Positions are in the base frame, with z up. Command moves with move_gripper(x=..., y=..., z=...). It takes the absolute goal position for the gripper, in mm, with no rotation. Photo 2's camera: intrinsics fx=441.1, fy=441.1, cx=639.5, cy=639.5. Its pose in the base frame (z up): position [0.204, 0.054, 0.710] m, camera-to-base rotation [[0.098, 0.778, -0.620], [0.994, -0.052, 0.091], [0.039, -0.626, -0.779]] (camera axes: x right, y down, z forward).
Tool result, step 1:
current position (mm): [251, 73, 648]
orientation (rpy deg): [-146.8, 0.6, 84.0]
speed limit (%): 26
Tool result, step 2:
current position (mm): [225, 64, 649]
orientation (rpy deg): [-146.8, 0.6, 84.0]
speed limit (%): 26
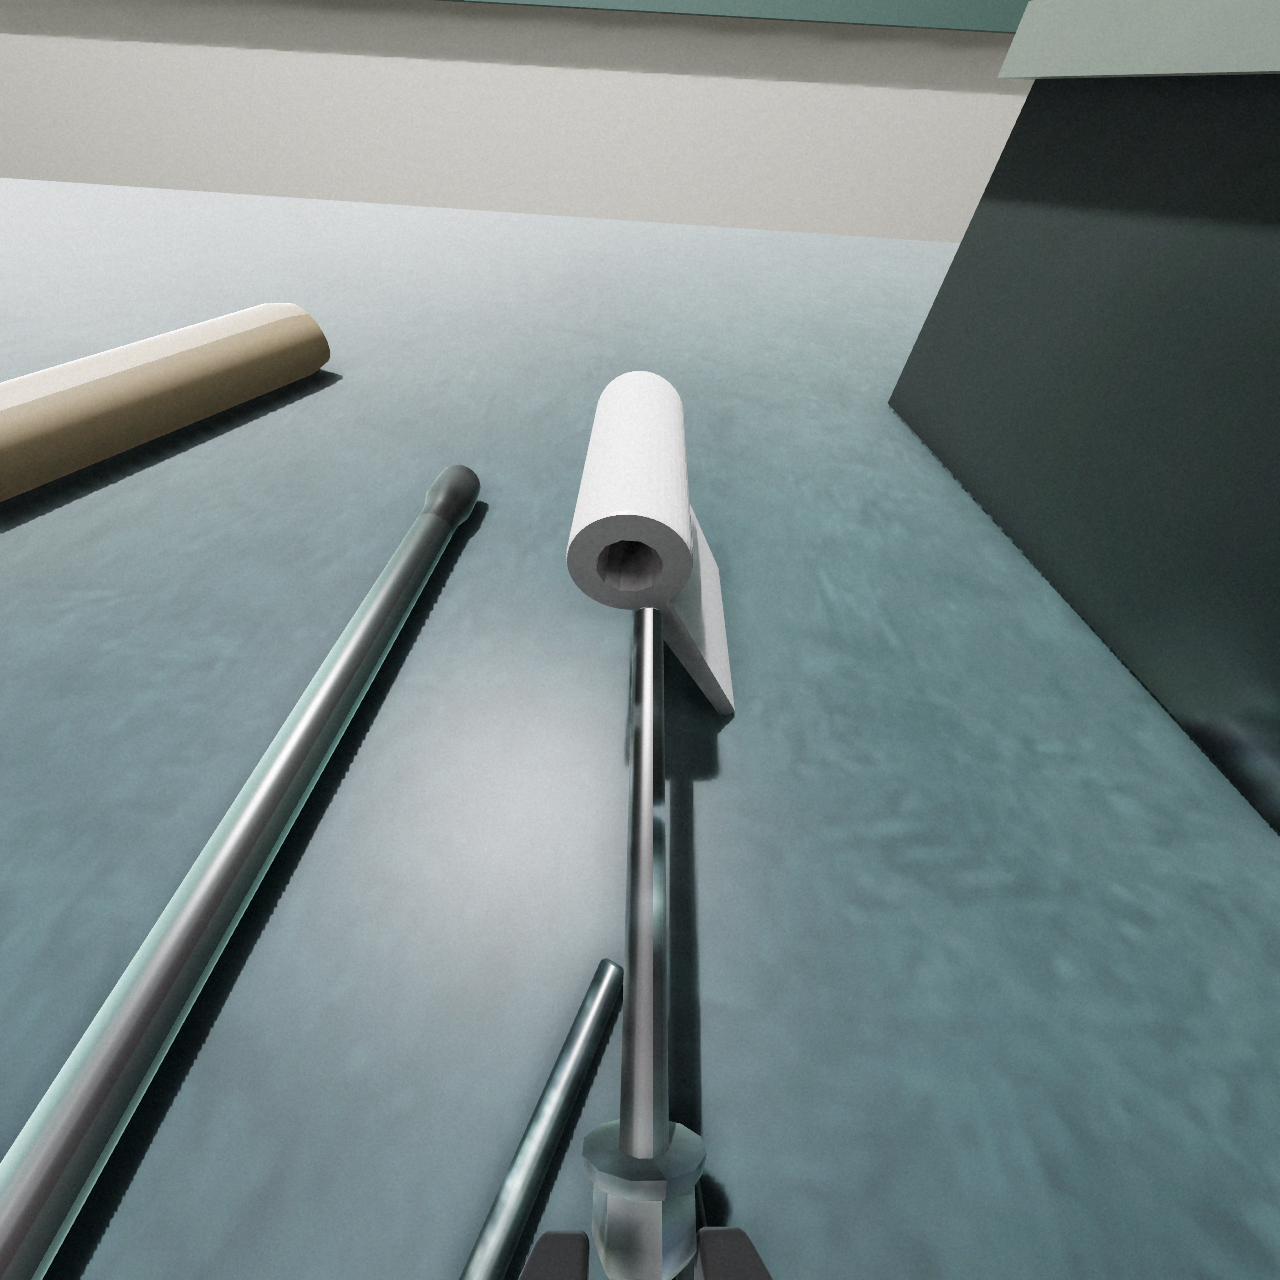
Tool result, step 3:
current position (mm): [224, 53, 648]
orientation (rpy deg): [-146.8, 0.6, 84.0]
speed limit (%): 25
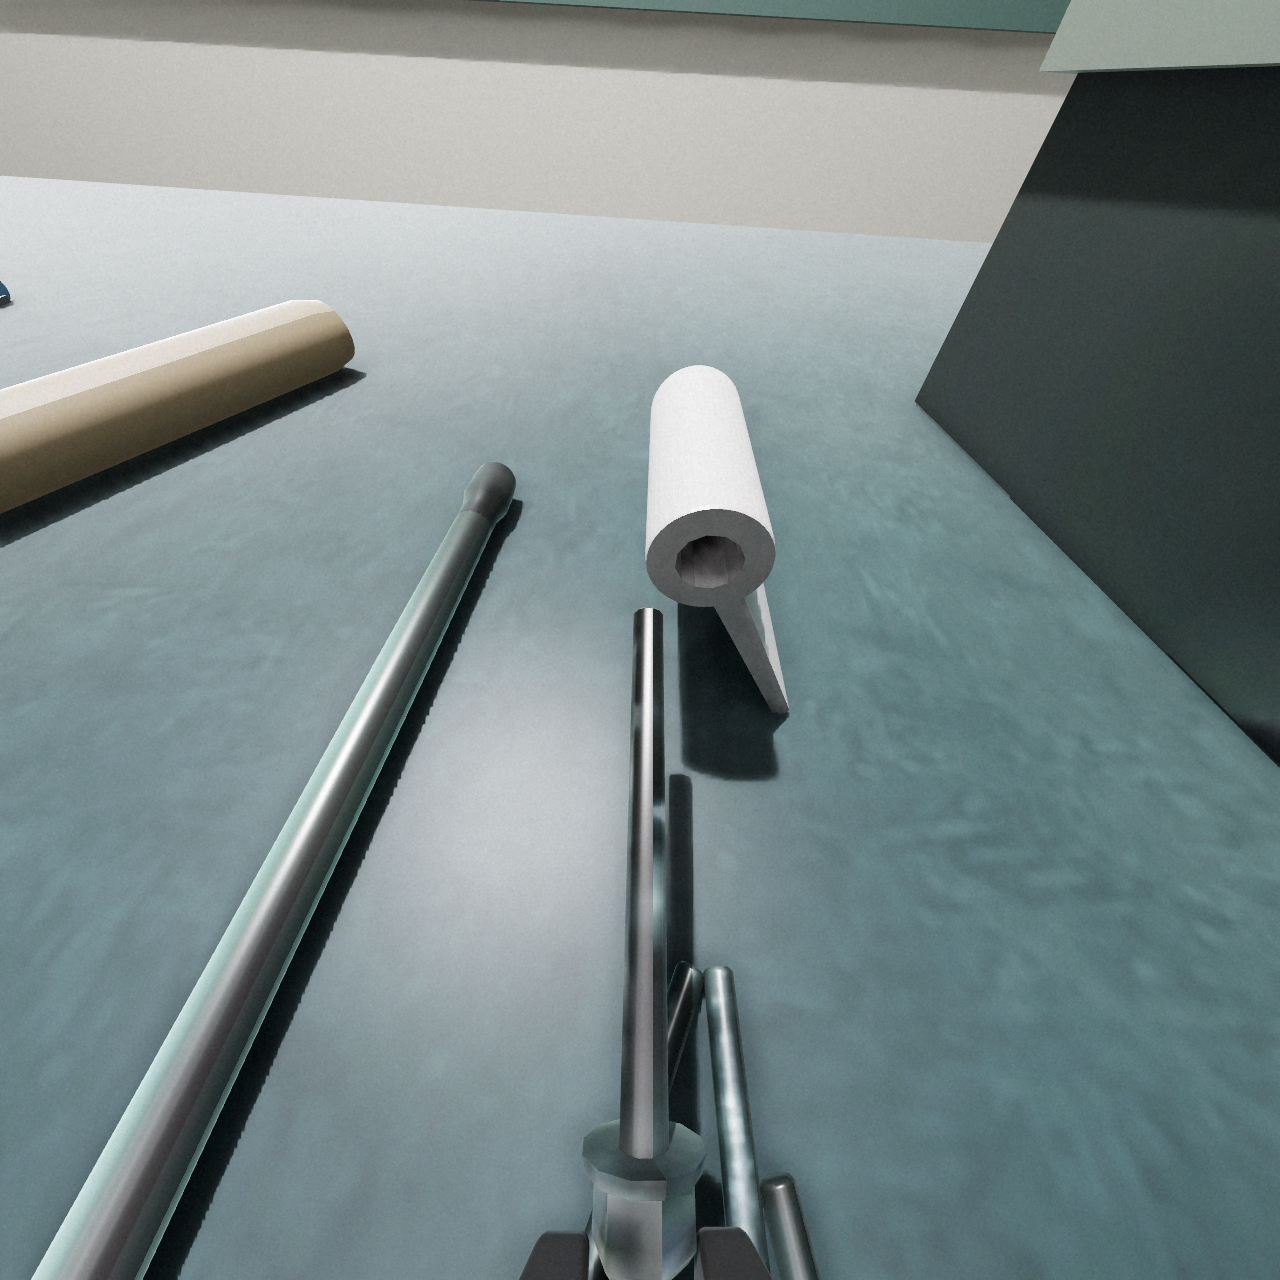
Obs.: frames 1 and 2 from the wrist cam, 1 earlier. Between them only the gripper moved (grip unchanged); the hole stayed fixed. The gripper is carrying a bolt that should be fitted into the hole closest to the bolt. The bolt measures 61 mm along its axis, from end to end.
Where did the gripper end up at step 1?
[251, 73, 648]
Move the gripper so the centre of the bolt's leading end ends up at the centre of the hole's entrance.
move_gripper(x=221, y=62, z=654)
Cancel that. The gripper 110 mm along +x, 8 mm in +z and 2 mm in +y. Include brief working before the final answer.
Now at [224, 53, 648]
Move by [110, 2, 8]
x: 224 + 110 = 334
y: 53 + 2 = 55
z: 648 + 8 = 656
=> move_gripper(x=334, y=55, z=656)
